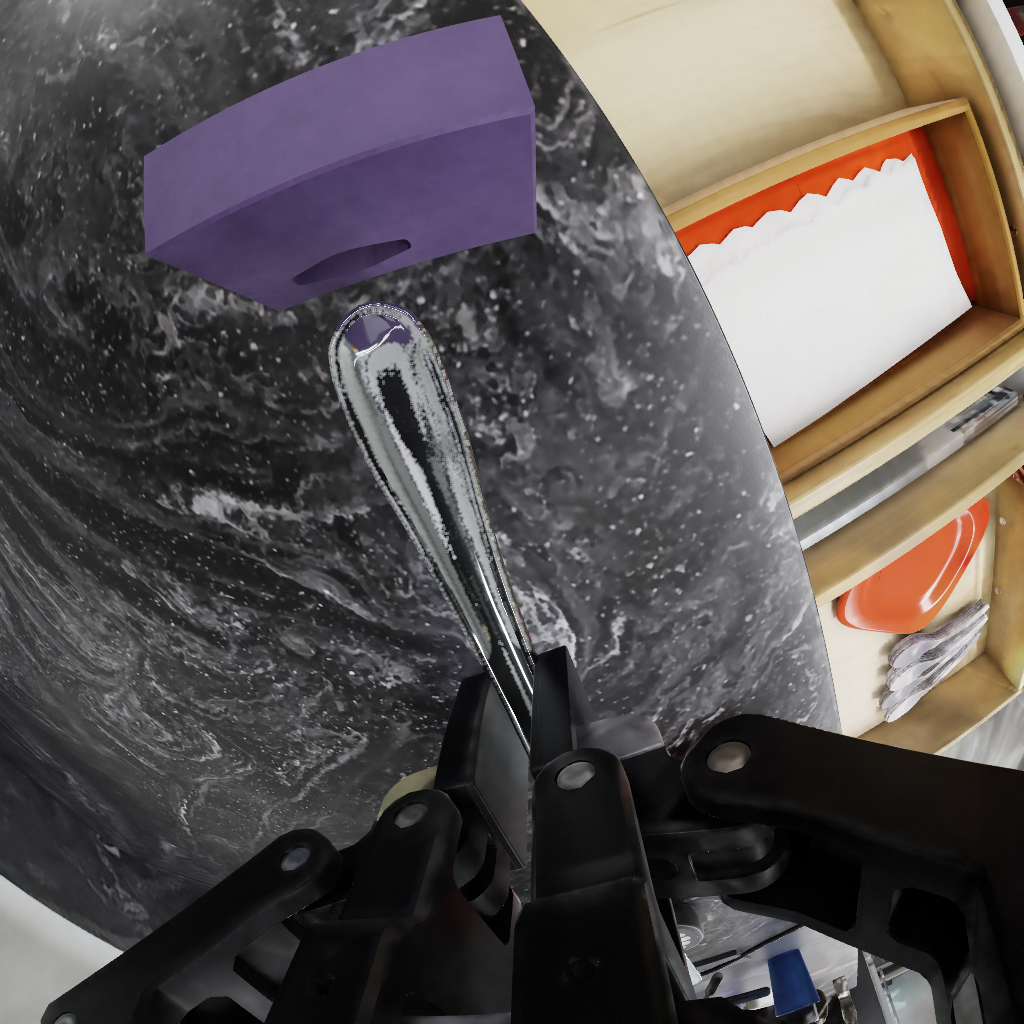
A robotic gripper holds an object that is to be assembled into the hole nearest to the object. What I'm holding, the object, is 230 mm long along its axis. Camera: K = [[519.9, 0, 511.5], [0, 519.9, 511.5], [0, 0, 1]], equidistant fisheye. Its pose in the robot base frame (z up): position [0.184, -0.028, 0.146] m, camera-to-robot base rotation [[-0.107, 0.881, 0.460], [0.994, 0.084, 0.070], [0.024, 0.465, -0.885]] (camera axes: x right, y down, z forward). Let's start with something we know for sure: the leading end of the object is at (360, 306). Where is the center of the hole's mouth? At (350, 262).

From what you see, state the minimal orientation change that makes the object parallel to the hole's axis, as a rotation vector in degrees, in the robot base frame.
[3, -1, -8]
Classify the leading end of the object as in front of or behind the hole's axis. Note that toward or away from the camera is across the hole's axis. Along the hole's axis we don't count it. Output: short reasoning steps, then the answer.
Leading end at (360, 306), hole at (350, 262)
Gap along the axis ≈ 6.9 mm
Pushed straight in, it lands at (353, 273)
Its miss has a component of 11.4 px away from the viewer
Scale that way ≈ 2.04 px/mm
Offset = 11.4 / 2.04 = 5.6 mm
=> behind
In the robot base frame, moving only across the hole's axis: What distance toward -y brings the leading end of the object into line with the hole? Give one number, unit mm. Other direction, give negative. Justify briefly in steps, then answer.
Move to the right ≈ -0.2 mm, along [-0.24, 0.93, -0.27]
Move away from the viewer ≈ -5.6 mm, along [0.40, -0.15, -0.90]
y: -0.2 × 0.93 + -5.6 × -0.15 = 0.7 mm
=> -0.7
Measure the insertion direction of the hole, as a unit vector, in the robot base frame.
[-0.88, -0.32, -0.34]
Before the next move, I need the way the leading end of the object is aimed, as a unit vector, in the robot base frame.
[-0.84, -0.46, -0.30]
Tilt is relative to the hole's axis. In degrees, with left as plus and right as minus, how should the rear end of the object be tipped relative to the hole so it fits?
+9°
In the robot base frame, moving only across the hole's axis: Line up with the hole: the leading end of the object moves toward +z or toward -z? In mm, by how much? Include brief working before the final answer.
Move to the right ≈ -0.2 mm, along [-0.24, 0.93, -0.27]
Move away from the viewer ≈ -5.6 mm, along [0.40, -0.15, -0.90]
z: -0.2 × -0.27 + -5.6 × -0.9 = 5.1 mm
=> +z, 5.1 mm
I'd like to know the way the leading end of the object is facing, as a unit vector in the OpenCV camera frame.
[-0.38, -0.91, -0.16]
